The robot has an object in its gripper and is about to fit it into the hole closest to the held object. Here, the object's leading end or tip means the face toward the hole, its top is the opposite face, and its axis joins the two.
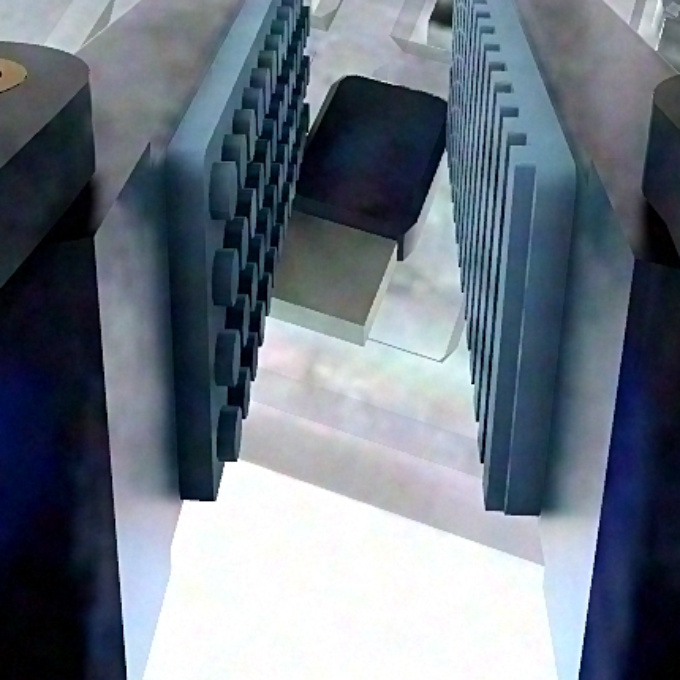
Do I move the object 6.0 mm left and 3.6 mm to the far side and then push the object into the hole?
Not yet. That move goes the wrong way. Tilt the object's top 2.5° to the near side, pivoting on its leading end. Shift the object 6.0 mm right and 3.6 mm to the far side. Then guide it straight in.

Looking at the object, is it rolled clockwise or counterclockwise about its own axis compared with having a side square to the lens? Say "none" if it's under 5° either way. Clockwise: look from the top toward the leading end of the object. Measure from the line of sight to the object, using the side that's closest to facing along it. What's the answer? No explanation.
clockwise

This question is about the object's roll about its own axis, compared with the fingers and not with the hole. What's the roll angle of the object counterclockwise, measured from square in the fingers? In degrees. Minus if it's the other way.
-17.3
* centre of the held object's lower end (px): [356, 220]
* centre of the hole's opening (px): [412, 197]
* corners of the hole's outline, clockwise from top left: [379, 59], [537, 102], [451, 364], [270, 305]
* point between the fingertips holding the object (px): [380, 48]
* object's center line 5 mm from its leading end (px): [356, 193]
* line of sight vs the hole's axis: 31.5°
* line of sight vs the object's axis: 32.7°
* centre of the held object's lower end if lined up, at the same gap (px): [412, 192]
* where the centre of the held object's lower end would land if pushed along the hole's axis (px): [356, 225]
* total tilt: 2.5°
